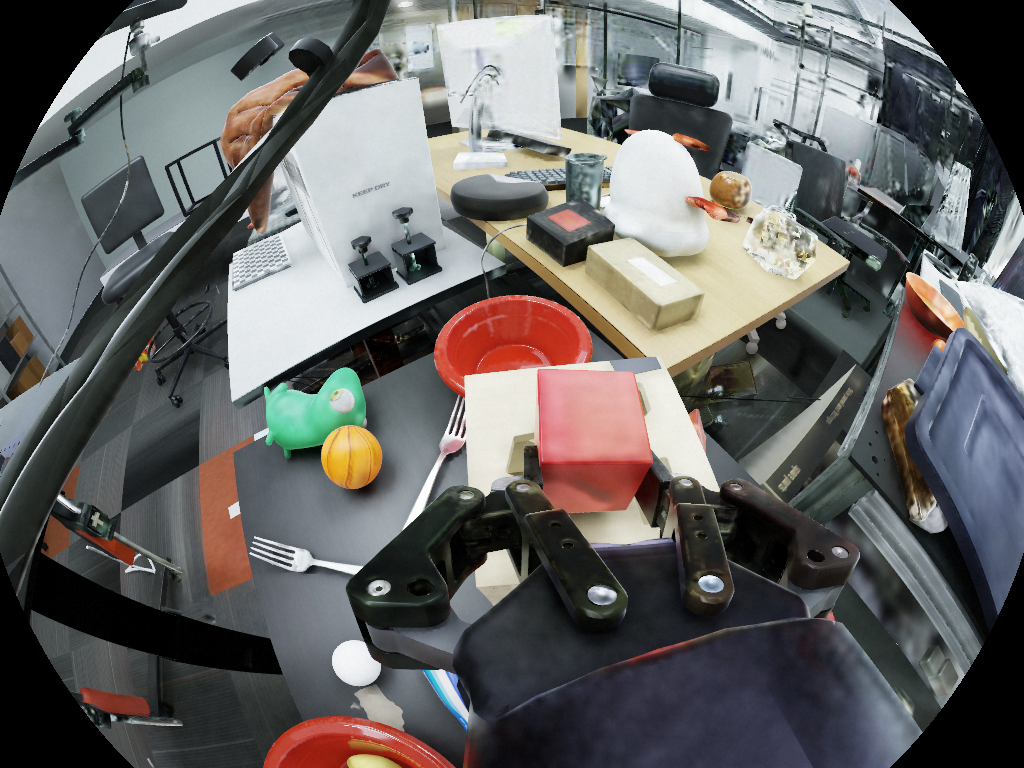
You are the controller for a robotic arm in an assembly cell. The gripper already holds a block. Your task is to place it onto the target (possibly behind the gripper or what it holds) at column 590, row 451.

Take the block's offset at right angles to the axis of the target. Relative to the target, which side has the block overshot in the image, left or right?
Left
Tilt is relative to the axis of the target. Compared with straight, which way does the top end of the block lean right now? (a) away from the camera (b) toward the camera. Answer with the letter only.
b
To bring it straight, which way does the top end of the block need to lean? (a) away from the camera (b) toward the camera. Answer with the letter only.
a
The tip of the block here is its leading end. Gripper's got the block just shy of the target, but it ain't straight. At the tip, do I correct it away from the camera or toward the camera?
Toward
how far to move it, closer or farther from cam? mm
farther, 22 mm
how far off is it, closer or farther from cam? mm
closer, 22 mm
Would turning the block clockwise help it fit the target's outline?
No.
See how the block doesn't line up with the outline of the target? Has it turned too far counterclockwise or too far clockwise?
clockwise
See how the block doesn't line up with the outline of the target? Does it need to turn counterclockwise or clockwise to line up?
counterclockwise
